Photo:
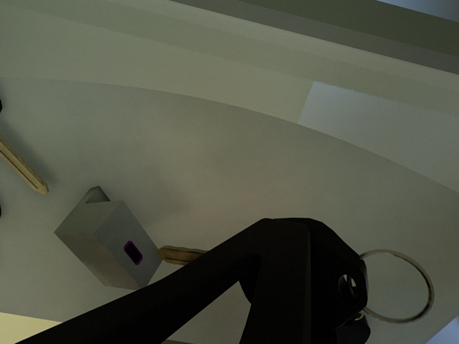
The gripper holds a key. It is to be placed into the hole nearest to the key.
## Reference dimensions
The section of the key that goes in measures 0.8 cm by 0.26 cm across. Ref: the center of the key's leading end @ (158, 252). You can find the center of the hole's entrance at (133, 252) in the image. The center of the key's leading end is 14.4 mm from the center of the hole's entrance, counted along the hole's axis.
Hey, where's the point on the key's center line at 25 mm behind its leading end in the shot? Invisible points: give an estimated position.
(207, 260)

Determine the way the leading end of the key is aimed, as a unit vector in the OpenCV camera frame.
[-0.85, 0.05, 0.52]

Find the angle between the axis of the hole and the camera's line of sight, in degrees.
42.0°

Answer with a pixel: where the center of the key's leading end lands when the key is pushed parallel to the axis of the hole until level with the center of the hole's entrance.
(133, 251)

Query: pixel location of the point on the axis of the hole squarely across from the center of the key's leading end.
(158, 254)

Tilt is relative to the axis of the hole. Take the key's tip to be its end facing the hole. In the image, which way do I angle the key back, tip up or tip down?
Tip down

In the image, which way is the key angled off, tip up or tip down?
Tip up

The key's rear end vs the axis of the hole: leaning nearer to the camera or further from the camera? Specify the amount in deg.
nearer, 1.2°

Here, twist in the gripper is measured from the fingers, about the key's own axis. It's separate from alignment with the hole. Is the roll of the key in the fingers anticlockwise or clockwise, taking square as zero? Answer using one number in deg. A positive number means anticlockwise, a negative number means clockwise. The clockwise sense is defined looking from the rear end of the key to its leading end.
-12.3

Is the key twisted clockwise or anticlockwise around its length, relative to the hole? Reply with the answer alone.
clockwise

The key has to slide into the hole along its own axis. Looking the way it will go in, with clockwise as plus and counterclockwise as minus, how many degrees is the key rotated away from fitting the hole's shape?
+12.3°
